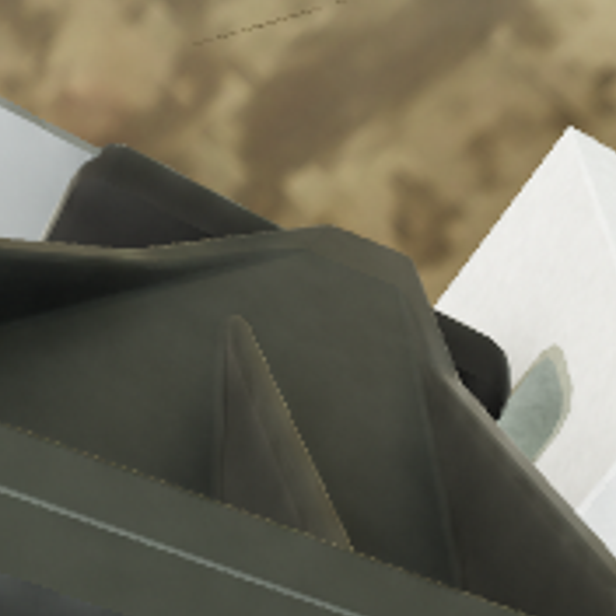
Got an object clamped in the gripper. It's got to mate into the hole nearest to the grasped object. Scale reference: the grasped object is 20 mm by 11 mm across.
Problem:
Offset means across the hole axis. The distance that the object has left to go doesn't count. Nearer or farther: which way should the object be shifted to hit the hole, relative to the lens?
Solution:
Nearer

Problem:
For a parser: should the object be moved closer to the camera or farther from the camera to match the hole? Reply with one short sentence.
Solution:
It should be moved closer to the camera.

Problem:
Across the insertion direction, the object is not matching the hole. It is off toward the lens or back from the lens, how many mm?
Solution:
Back from the lens, 3.2 mm.

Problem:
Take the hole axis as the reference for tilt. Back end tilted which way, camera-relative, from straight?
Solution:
Away from the camera.

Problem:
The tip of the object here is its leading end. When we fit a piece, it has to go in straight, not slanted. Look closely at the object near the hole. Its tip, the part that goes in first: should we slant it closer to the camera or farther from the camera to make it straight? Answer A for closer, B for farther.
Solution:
B
